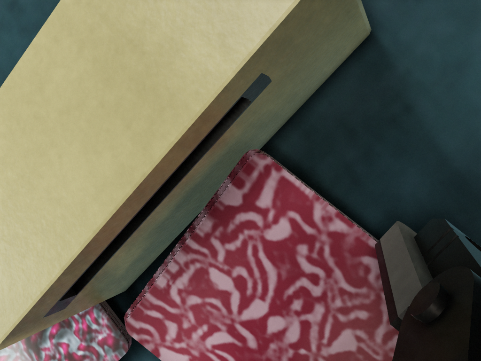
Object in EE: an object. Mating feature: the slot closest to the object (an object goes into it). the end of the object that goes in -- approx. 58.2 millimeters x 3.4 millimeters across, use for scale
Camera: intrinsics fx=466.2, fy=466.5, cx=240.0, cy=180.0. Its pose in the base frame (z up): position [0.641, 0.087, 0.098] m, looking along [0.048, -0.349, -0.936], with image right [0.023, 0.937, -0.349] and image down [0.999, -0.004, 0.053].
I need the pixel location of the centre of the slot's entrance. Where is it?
[149, 207]

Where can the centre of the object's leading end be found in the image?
[179, 238]

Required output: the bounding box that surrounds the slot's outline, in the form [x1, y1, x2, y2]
[57, 96, 253, 302]

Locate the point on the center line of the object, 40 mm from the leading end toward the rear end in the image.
[313, 345]

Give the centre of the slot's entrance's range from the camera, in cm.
9.9 cm

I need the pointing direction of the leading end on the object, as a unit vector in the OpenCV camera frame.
[-0.79, -0.62, 0.03]

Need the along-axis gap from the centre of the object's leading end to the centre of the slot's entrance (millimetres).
6.2 mm

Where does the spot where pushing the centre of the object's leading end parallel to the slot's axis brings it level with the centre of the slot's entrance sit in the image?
[163, 219]

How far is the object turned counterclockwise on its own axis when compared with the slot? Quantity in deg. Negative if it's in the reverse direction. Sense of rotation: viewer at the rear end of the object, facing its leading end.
+1.1

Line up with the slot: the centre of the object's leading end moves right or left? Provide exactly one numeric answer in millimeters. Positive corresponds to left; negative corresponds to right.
+0.7

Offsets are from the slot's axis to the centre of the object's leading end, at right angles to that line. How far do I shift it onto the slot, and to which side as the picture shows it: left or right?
0.7 mm to the left

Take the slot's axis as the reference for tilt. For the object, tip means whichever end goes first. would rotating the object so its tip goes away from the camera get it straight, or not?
yes

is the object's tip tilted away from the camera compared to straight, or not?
no

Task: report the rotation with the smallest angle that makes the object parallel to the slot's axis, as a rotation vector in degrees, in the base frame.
[8, -9, -6]

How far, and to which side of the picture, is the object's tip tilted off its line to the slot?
11.0° to the left

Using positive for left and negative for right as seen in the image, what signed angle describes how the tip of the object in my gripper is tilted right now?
11.0°

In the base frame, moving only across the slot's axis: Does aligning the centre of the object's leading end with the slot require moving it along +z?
yes

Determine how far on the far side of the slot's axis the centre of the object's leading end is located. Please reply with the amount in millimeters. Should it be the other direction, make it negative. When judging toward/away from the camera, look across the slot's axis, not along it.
+14.9

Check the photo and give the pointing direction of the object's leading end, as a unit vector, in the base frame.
[-0.63, -0.74, 0.21]
